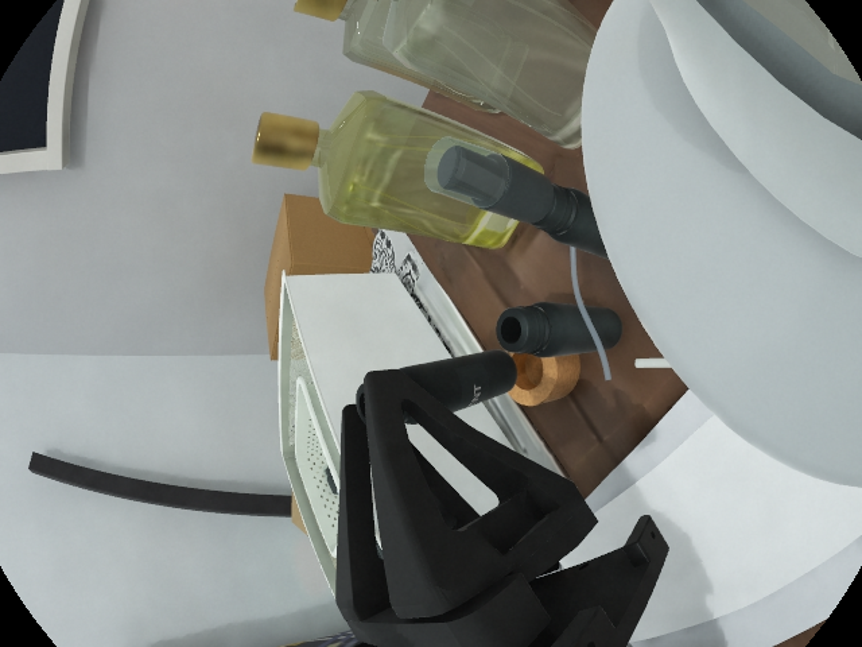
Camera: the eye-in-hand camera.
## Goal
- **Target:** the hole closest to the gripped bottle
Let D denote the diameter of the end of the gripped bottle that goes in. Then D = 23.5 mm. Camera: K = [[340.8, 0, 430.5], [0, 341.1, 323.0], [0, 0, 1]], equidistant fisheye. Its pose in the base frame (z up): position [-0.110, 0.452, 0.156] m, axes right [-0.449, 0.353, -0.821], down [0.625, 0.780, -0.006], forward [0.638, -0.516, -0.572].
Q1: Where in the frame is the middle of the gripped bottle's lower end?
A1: (500,371)

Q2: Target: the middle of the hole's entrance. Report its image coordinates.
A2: (525,368)

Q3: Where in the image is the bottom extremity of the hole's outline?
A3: (528,390)

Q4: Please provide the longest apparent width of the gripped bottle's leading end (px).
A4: 44 px

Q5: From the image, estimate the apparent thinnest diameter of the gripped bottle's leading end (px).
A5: 35 px

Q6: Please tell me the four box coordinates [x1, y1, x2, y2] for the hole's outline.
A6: [510, 347, 543, 390]

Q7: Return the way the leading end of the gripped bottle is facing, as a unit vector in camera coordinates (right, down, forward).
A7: [0.74, -0.06, 0.67]

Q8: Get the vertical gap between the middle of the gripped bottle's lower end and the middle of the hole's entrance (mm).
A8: 23.4 mm

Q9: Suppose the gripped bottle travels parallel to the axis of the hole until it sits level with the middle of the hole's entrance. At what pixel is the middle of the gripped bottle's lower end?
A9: (528,367)

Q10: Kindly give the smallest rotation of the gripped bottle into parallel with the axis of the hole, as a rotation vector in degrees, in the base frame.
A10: [8, 3, 0]

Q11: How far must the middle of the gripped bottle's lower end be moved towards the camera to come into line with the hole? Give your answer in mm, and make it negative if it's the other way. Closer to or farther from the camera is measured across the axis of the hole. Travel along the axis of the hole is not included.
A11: -1.8

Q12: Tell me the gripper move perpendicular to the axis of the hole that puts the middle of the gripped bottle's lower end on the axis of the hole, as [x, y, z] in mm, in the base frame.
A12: [1.9, -0.3, 0.0]

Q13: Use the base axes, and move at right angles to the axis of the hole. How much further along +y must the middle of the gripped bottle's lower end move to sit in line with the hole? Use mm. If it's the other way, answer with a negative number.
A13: -0.3

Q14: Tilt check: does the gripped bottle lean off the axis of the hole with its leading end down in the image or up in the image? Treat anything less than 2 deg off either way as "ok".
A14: up

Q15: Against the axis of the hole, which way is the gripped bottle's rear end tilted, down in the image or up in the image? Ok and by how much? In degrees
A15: down, 5 deg

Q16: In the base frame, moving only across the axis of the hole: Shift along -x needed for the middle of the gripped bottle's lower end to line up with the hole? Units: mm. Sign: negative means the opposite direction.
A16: -1.9

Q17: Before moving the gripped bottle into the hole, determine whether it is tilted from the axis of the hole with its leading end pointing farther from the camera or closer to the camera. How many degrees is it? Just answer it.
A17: farther, 7 deg

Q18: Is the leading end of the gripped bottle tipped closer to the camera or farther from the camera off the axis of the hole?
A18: farther

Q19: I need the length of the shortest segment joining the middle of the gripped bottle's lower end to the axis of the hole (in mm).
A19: 1.9 mm
